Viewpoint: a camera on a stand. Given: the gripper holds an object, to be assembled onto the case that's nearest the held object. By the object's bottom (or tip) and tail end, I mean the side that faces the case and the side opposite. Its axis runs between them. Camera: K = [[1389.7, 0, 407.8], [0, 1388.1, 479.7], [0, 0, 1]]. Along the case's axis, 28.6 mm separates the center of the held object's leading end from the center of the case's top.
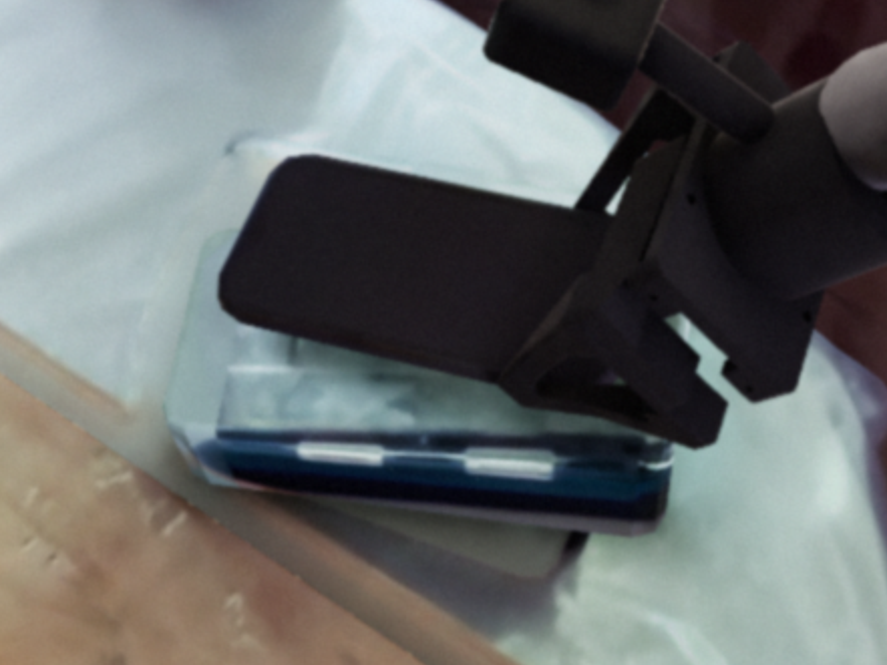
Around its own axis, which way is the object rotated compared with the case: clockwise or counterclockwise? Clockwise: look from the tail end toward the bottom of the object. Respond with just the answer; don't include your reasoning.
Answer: Clockwise
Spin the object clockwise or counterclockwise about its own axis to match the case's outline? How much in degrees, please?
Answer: 13° counterclockwise
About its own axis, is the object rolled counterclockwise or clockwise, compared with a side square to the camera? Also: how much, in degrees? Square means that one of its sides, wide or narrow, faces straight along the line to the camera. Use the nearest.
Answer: 29° clockwise
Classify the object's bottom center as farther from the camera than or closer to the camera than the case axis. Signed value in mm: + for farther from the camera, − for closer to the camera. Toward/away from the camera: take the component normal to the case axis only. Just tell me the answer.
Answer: 8.4
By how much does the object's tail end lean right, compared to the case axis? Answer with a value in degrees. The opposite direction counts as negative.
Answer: -2
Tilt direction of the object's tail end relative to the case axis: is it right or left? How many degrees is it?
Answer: 2° left
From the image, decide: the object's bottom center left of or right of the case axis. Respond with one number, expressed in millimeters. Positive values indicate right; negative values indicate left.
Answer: 9.0
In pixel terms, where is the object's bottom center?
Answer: [439, 279]
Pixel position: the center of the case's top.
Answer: [425, 343]
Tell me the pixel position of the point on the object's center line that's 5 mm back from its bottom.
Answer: [437, 271]
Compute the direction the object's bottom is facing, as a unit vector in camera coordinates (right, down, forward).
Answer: [0.13, 0.46, 0.88]
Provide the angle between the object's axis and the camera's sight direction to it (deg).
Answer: 36
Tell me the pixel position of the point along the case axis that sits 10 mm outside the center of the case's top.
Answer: [423, 329]
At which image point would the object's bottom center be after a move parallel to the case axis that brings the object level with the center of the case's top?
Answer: [445, 322]
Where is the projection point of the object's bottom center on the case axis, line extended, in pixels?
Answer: [418, 301]
